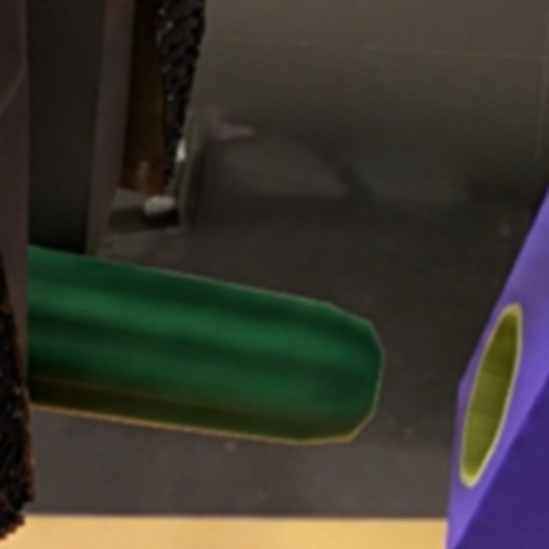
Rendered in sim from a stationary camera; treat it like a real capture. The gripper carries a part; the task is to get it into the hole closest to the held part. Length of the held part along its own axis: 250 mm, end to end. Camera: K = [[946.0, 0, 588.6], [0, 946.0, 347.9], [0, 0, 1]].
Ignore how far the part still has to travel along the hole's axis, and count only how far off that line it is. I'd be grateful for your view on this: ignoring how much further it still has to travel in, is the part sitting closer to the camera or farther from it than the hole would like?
farther
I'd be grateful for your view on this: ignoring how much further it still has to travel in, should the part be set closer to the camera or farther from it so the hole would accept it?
closer
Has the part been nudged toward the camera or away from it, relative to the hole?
Away from it
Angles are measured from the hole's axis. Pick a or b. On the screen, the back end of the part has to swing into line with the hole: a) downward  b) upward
b
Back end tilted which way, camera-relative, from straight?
Away from the camera.
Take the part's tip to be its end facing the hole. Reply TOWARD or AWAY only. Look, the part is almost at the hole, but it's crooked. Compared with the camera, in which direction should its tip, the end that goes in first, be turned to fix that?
AWAY
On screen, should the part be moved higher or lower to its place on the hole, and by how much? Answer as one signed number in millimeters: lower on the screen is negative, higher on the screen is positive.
+2.8 mm
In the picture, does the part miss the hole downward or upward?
It misses downward in the picture.
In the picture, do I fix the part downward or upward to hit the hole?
Fix it upward in the picture.
